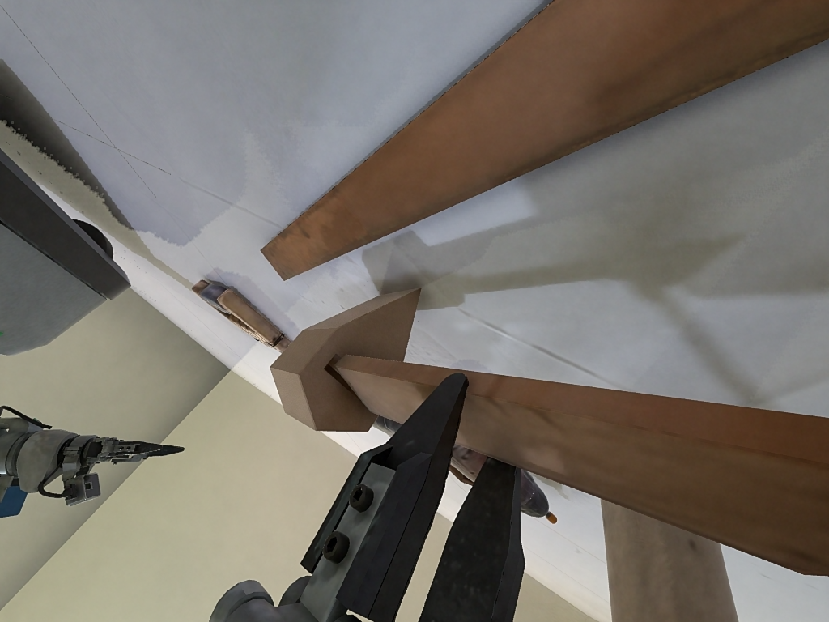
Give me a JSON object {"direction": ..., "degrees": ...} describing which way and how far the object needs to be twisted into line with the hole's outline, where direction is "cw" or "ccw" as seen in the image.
{"direction": "ccw", "degrees": 9}

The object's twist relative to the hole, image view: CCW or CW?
CW

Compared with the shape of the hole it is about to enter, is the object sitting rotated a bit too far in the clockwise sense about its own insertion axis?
Yes

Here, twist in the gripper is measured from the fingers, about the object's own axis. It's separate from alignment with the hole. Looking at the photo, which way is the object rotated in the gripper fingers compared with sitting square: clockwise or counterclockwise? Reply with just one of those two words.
clockwise

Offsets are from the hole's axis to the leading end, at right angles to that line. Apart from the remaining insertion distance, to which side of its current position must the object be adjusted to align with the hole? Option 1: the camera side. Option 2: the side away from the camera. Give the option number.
1

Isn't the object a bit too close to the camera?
No

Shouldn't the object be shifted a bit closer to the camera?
Yes
